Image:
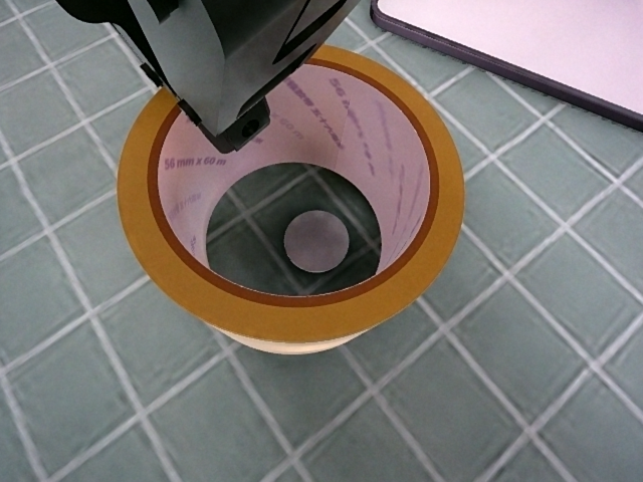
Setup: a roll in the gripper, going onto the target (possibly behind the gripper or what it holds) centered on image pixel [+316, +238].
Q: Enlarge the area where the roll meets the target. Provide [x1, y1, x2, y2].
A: [90, 50, 490, 450]
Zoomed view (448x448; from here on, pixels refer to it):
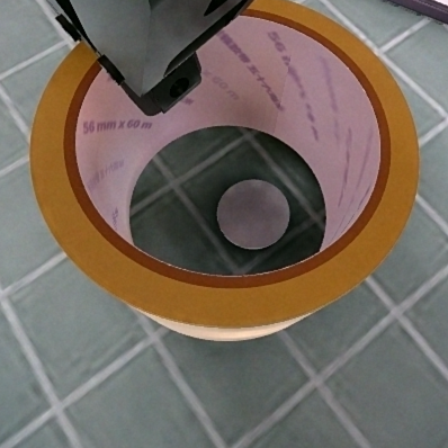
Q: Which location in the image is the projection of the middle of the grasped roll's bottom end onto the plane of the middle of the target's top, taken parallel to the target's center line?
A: [230, 213]
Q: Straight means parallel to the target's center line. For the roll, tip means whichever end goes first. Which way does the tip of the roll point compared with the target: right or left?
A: Left
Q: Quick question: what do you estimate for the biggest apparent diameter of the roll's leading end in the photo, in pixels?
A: 254
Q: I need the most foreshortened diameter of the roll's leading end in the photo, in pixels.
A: 235
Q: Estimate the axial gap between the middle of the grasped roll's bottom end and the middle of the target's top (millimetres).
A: 5
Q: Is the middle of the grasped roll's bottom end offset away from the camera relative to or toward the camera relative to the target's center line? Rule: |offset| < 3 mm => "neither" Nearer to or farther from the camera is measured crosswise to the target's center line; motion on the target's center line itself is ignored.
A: neither
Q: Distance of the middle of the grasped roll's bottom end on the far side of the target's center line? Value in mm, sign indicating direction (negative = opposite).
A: 0
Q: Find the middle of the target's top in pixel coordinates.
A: [253, 210]
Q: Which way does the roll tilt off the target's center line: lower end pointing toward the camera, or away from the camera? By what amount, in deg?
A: 1 degree toward
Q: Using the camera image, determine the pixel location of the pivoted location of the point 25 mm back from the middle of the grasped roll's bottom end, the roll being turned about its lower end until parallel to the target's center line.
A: [225, 181]
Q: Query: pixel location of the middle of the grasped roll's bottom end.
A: [230, 209]
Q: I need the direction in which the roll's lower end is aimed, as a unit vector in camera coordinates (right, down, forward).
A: [-0.09, 0.36, 0.93]
